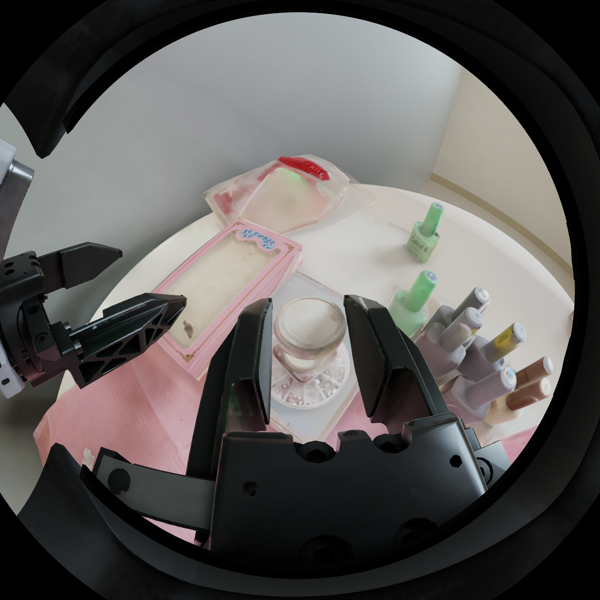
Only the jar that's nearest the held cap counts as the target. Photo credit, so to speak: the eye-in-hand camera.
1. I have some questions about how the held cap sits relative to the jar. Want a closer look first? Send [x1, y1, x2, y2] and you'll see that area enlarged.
[250, 280, 380, 410]
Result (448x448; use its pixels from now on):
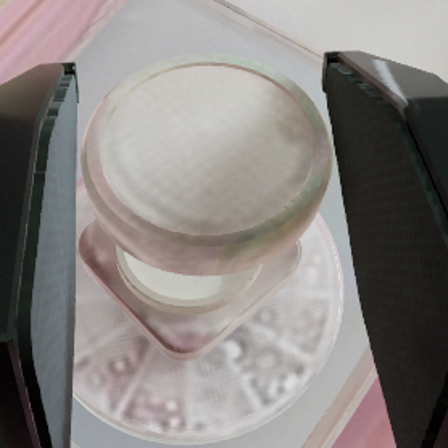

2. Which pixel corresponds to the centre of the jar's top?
[190, 237]

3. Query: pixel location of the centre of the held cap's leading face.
[206, 171]

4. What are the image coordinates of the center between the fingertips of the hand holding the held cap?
[205, 79]

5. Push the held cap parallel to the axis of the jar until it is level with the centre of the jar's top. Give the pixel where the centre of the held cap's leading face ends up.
[196, 270]

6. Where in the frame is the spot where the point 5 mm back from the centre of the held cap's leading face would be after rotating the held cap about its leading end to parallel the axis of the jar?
[208, 153]

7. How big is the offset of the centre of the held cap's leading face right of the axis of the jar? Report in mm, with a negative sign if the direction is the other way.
+1.5

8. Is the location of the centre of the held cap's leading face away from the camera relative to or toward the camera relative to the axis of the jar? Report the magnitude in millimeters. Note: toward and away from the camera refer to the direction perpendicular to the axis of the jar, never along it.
Toward, 5.9 mm

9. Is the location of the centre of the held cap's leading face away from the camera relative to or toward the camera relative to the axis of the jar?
Toward

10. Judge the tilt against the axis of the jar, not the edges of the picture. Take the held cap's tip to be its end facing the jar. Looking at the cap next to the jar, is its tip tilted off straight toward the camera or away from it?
Its tip is tilted off toward the camera.

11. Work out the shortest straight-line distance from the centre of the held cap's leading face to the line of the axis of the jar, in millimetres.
6.1 mm
